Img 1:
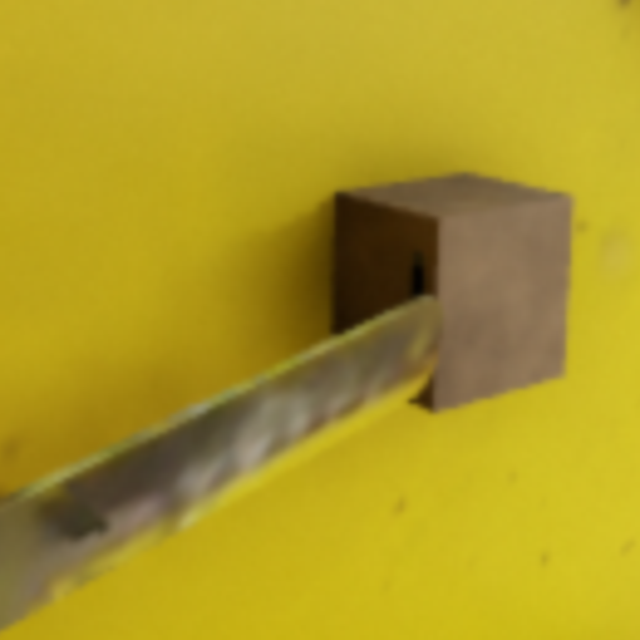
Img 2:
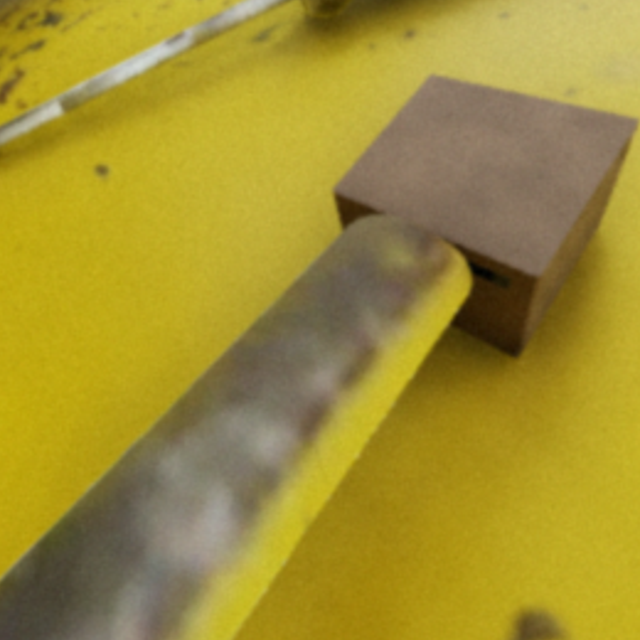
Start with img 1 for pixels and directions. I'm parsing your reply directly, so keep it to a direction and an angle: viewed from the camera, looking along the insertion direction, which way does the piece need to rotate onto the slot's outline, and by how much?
counterclockwise 11.1°
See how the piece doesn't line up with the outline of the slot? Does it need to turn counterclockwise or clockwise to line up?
counterclockwise
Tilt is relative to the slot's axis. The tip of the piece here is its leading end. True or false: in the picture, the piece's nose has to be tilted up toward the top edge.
False
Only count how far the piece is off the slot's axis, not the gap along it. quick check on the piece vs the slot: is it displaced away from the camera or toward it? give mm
toward the camera, 6.4 mm
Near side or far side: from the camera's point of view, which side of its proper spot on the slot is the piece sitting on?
Near side
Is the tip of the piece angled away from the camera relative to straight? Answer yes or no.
yes
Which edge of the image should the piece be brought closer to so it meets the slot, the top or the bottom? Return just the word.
top
